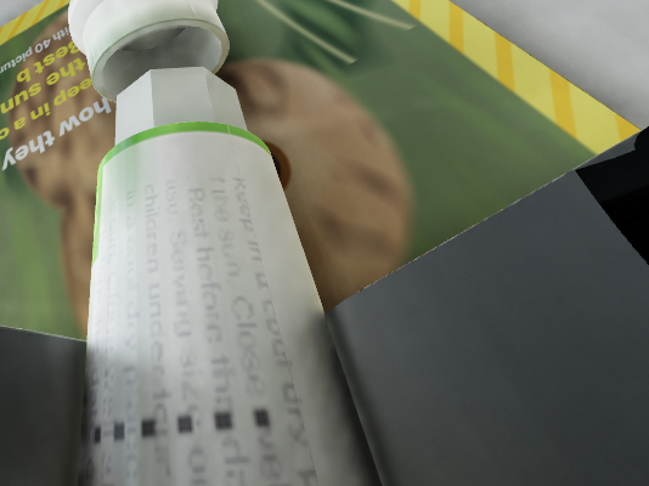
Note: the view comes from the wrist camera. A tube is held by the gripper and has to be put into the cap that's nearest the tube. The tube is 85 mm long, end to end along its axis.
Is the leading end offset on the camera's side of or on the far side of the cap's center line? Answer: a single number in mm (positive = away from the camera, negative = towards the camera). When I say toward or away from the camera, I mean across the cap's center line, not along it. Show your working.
Leading end at [175, 108], cap at [162, 67]
Gap along the axis ≈ 8.2 mm
Pushed straight in, it lands at [164, 74]
Its miss has a component of 6.3 px away from the camera
Scale that way ≈ 2.57 px/mm
Offset = 6.3 / 2.57 = 2.5 mm
Final answer: 2.5
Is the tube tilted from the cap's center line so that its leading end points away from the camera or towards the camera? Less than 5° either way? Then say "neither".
Away
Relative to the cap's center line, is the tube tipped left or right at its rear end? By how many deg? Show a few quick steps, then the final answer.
Leading end at [175, 108]
30 mm back along its center line: [198, 285]
If it were straight, that would be at [236, 285]
The difference has a component of 33.6 px left
At about 7.16 px/mm, that's 33.6 / 7.16 = 4.7 mm
Its rear end leans asin(4.7 / 30) = 9° that way, so its leading end points right
Final answer: Left, 9°
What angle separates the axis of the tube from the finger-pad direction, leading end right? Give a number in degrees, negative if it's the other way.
0
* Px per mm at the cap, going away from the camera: 2.6
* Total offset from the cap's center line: 2.5 mm
